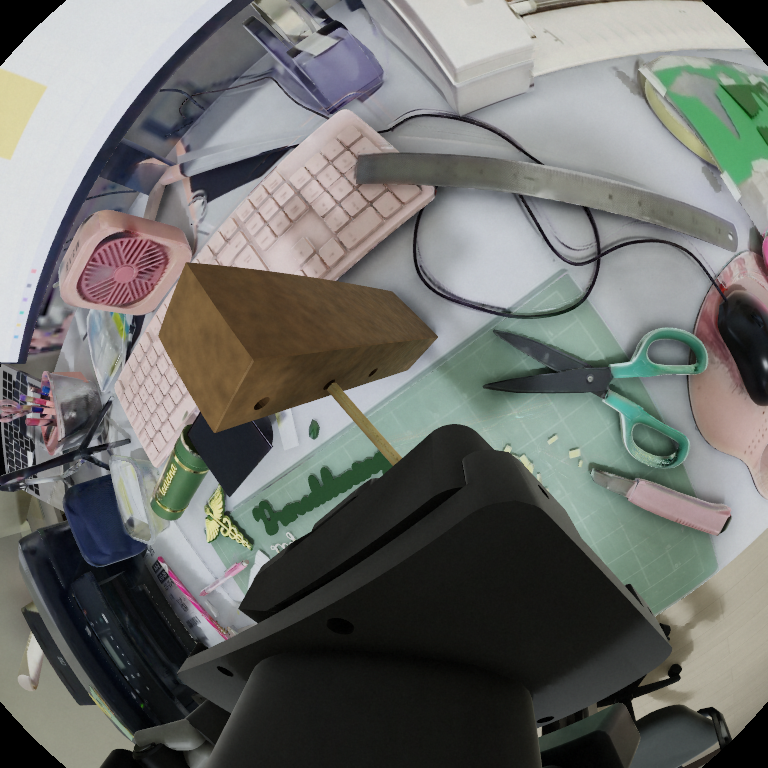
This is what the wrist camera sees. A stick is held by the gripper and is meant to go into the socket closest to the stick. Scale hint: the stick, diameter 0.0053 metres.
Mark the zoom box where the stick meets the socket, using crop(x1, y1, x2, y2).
crop(290, 360, 390, 460)
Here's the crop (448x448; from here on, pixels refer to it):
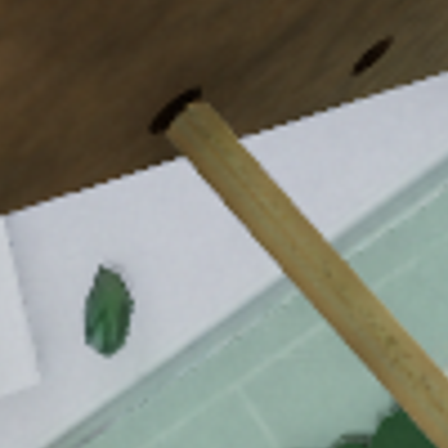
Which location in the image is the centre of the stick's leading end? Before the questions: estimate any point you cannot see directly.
[183, 115]
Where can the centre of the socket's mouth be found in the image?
[175, 110]
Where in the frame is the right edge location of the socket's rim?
[201, 88]
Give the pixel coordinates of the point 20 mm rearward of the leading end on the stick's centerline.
[310, 262]
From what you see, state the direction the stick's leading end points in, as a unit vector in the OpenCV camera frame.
[-0.66, -0.73, 0.18]
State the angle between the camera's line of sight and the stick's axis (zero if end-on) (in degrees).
74
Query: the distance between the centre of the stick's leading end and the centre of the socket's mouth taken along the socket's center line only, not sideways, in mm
0.9
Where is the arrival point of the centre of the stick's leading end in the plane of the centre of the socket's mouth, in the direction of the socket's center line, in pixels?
[177, 108]
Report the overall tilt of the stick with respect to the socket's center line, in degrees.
2
